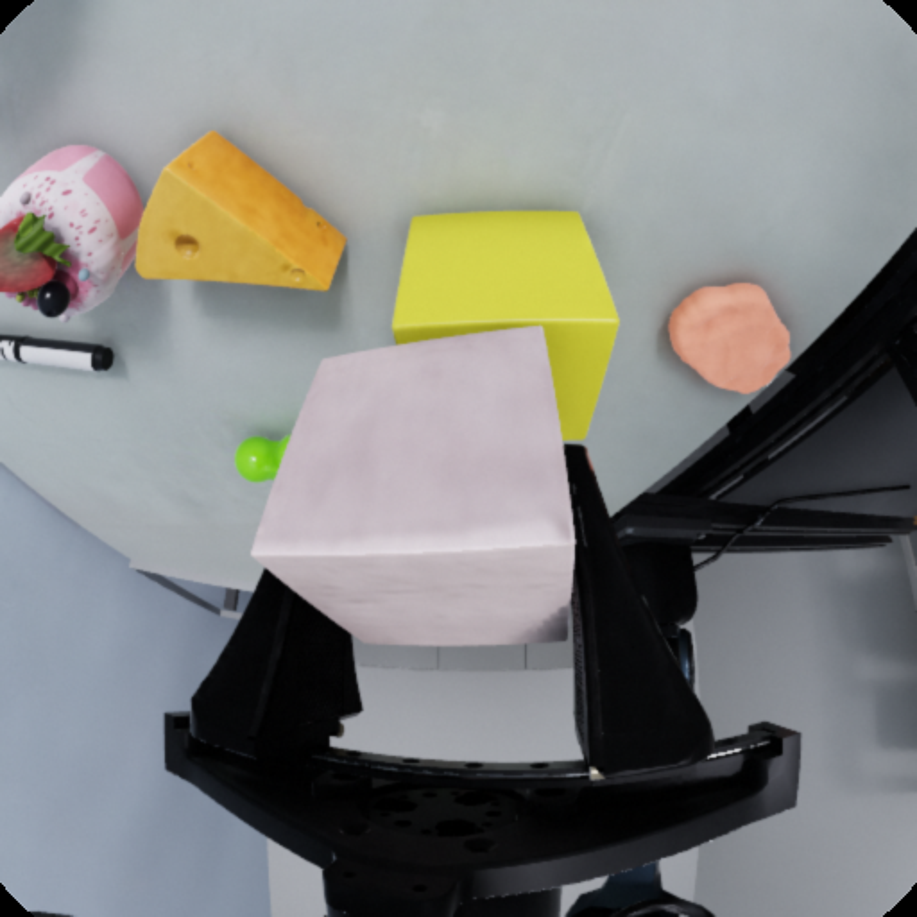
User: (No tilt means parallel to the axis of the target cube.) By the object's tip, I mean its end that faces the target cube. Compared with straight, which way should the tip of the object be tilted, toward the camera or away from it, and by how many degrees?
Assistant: Toward the camera, 10°

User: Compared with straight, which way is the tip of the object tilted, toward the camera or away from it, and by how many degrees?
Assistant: Away from the camera, 10°

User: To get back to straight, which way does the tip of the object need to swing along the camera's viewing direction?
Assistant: Toward the camera

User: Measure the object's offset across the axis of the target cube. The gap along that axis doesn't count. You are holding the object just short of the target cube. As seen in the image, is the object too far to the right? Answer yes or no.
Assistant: No

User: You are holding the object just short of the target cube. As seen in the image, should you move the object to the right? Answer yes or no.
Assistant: Yes

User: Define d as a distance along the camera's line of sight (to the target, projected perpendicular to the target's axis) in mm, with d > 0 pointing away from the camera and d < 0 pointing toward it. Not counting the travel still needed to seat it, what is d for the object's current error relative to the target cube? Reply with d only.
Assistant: 2.7

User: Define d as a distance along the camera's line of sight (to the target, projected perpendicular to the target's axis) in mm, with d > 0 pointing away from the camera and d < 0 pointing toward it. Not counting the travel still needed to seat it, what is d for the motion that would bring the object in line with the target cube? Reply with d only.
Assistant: -2.7

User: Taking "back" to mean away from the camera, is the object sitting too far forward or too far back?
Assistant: too far back

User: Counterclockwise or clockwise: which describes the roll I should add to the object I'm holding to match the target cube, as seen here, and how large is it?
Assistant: Clockwise, 7°.

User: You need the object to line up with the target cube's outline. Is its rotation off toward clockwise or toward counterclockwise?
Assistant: It's off toward counterclockwise.

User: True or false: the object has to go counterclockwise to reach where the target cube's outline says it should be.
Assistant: False.
